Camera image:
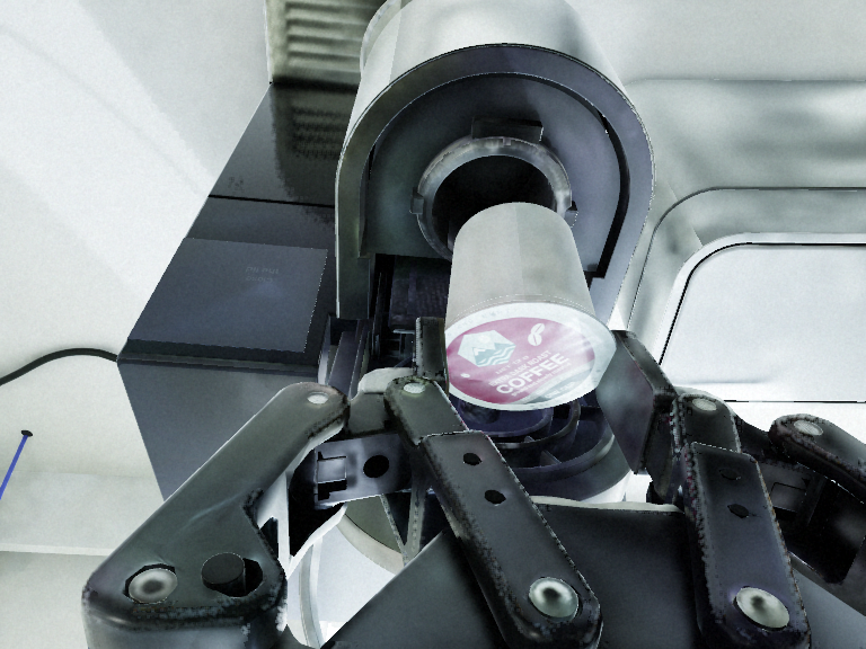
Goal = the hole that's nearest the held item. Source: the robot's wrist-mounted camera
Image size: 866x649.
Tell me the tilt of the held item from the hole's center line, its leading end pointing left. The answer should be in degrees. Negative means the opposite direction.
-2

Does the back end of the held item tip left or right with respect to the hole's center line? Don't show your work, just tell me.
left

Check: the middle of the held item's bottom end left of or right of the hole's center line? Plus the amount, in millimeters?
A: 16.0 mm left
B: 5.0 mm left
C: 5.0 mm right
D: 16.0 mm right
C

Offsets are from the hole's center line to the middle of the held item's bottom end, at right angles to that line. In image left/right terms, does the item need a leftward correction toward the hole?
Yes

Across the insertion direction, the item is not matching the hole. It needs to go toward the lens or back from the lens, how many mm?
Back from the lens, 9.6 mm.

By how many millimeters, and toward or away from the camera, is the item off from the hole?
9.6 mm toward the camera.

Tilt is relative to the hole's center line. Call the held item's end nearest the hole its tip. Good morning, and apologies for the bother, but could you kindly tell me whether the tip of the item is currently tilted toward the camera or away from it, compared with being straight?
Toward

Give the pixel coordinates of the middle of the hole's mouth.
[493, 213]

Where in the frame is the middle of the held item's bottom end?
[513, 246]

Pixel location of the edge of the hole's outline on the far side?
[500, 263]

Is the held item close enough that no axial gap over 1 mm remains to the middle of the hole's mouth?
no

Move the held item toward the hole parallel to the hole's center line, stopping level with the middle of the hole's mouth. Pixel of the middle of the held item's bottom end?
[504, 188]

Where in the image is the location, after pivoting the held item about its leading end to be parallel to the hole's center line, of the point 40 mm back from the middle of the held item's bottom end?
[525, 332]
